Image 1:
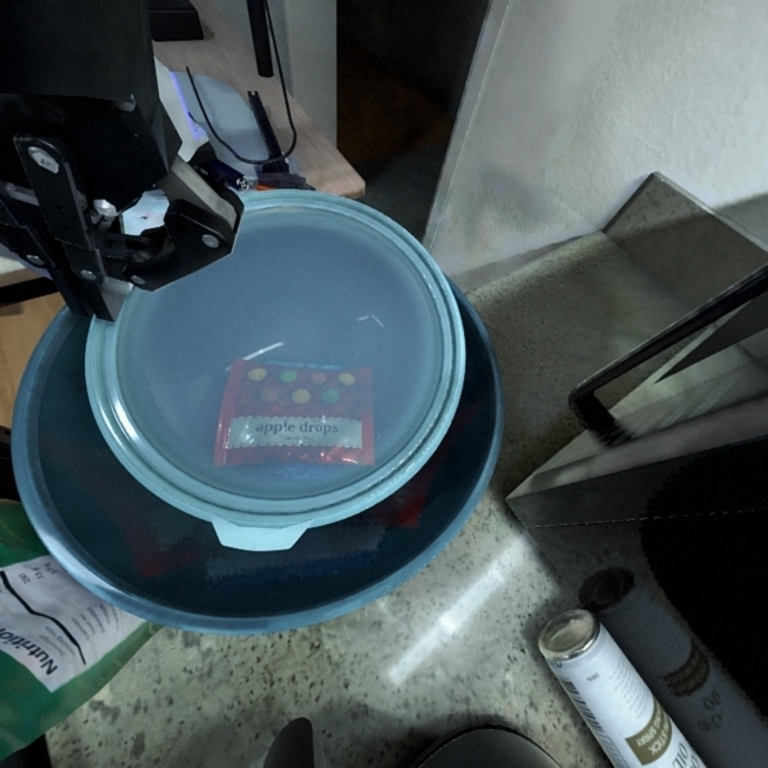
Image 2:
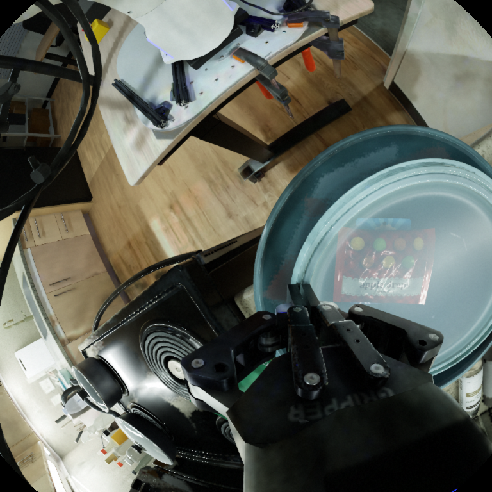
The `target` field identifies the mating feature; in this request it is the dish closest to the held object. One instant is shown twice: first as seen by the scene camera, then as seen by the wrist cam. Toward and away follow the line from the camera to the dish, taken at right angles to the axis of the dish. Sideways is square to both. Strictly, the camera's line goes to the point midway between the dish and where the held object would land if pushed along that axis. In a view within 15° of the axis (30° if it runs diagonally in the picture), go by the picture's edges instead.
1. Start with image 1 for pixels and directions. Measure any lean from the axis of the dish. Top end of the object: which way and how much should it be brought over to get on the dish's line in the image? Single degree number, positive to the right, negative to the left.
3°
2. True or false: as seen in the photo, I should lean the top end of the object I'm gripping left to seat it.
False
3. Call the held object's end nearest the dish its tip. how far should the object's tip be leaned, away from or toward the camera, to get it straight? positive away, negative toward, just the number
-10°
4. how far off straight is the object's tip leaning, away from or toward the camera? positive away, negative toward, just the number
+10°
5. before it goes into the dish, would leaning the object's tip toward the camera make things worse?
no
